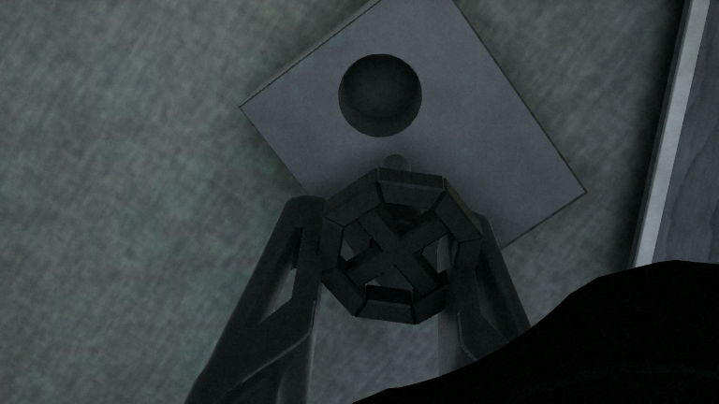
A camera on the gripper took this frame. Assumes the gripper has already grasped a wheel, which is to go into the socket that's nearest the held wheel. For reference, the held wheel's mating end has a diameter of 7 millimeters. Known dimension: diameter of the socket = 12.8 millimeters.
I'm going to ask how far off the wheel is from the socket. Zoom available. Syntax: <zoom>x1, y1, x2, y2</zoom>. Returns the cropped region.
<zoom>200, 10, 530, 340</zoom>
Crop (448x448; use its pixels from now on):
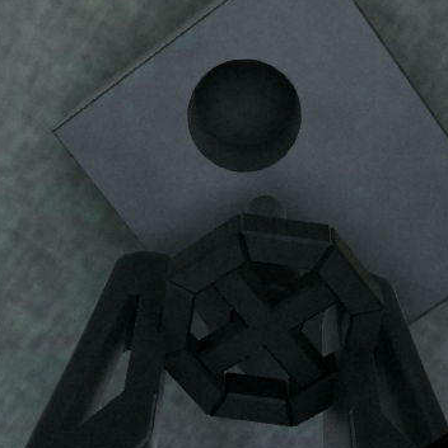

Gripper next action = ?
Tilt the wheel's tail end 11.5° up in the image, pivoting on its leading end. Shift the wheel 2.5 mm left and 9.5 mm up in the image. Then slide it straight in.

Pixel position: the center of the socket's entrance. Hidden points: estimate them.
(244, 116)

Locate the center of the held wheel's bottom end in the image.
(265, 204)

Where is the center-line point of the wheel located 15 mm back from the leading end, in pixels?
(266, 267)

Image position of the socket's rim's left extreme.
(187, 116)

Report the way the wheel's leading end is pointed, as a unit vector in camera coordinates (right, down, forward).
[0.03, -0.47, 0.88]

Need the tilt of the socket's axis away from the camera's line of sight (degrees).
9.1°

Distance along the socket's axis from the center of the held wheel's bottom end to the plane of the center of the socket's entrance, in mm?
Can't tell exactly from nearly end-on: roughly 0 to 6 mm. A side view would settle it.

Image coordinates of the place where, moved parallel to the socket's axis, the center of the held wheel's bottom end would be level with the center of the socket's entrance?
(265, 199)

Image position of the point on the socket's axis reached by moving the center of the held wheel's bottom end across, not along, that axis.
(244, 120)
